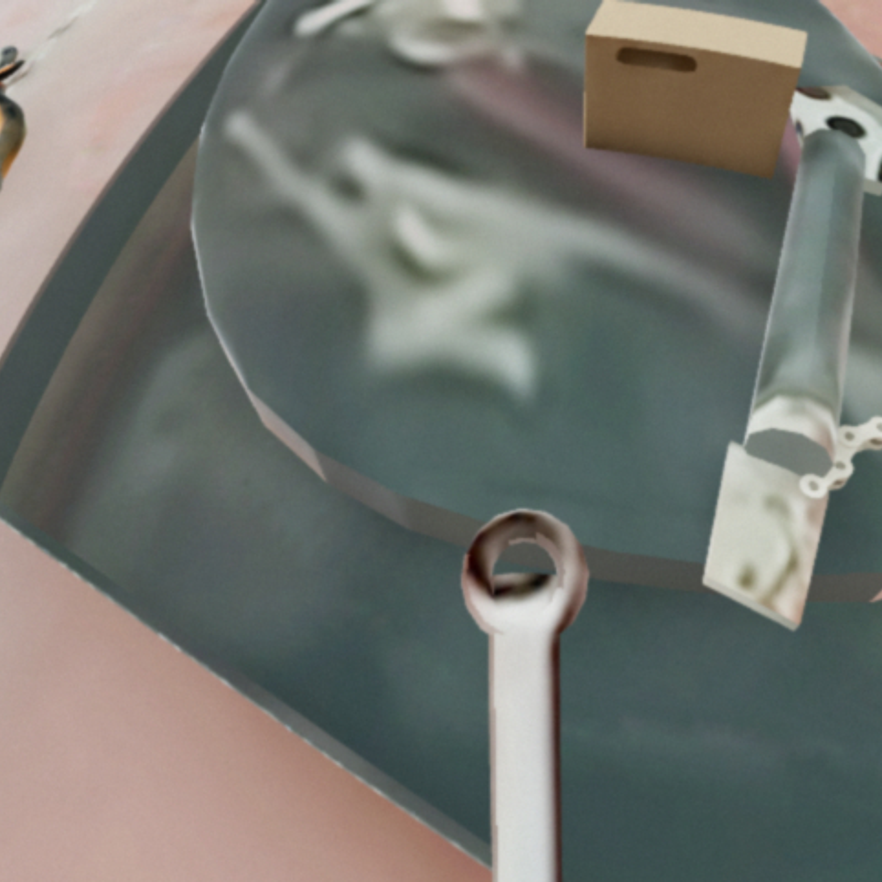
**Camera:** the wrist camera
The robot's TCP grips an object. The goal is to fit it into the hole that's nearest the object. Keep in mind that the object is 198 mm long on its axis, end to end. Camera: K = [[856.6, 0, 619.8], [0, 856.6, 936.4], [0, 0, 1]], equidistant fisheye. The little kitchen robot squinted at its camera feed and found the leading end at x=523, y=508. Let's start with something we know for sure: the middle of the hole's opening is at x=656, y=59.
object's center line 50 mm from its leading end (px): x=523, y=743
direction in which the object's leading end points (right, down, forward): [0.00, -0.97, -0.23]
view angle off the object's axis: 74 degrees
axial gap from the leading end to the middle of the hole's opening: 202.2 mm
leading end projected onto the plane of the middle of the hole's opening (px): x=681, y=33
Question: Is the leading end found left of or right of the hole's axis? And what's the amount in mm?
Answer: right, 4.6 mm
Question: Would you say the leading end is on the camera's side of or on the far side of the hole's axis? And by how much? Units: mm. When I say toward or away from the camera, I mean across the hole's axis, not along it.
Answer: camera's side, 14.6 mm
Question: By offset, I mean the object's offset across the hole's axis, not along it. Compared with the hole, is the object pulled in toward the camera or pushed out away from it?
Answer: Pulled in
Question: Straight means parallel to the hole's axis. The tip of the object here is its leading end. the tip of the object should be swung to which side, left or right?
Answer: right
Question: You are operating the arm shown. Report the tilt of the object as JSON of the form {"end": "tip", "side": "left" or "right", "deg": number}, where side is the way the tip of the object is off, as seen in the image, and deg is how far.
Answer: {"end": "tip", "side": "left", "deg": 14}
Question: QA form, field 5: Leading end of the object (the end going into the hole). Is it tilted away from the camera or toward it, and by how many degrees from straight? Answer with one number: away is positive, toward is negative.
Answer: -11°
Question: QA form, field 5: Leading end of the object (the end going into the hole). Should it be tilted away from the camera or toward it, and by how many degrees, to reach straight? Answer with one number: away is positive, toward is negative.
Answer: 11°
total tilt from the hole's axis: 17 degrees
